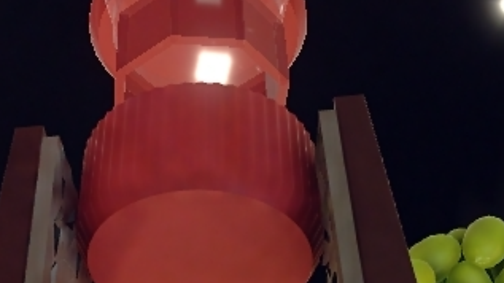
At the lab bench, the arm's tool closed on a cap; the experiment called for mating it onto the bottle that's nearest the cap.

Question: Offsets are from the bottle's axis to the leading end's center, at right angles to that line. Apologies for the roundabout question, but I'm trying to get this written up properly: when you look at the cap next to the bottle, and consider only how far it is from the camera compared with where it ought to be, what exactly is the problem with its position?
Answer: It's too far from the camera
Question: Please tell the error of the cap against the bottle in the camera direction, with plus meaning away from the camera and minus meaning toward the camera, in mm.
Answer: +2.2 mm
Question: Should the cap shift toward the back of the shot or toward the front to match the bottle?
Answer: Toward the front
